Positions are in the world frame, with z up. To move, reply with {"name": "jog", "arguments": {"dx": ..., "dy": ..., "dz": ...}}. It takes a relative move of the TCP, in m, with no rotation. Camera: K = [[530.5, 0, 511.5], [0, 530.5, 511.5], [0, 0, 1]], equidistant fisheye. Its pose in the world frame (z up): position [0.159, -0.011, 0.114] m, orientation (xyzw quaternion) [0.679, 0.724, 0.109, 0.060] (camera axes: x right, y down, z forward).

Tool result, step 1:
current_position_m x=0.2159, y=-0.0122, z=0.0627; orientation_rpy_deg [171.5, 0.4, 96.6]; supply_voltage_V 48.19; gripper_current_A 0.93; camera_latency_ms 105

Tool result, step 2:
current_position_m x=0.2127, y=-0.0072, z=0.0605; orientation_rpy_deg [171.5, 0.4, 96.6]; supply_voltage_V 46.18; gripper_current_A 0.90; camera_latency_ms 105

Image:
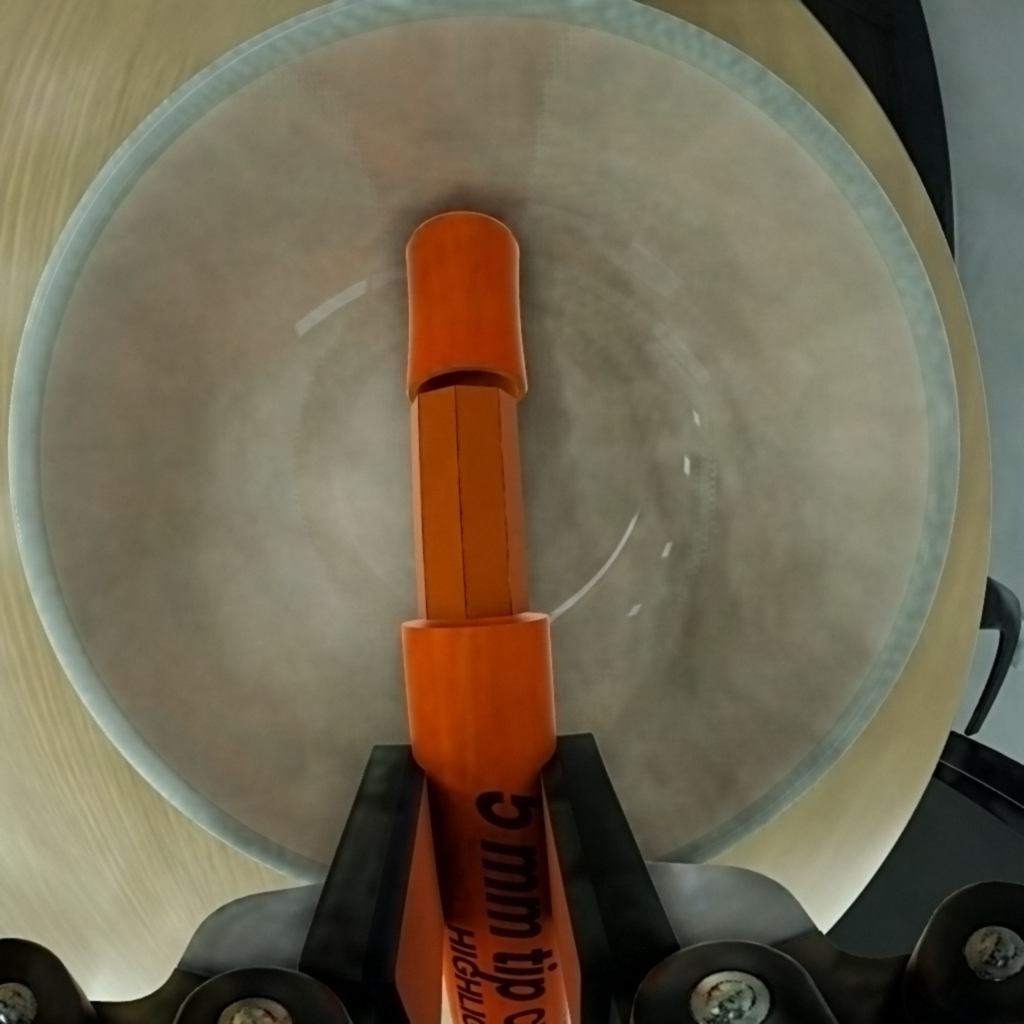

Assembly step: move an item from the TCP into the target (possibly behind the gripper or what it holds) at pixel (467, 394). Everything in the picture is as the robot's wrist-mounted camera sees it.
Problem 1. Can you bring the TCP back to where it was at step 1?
{"name": "jog", "arguments": {"dx": 0.0032, "dy": -0.0050, "dz": 0.0022}}
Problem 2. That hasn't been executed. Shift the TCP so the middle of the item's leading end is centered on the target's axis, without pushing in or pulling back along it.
{"name": "jog", "arguments": {"dx": 0.0038, "dy": 0.0008, "dz": -0.0077}}
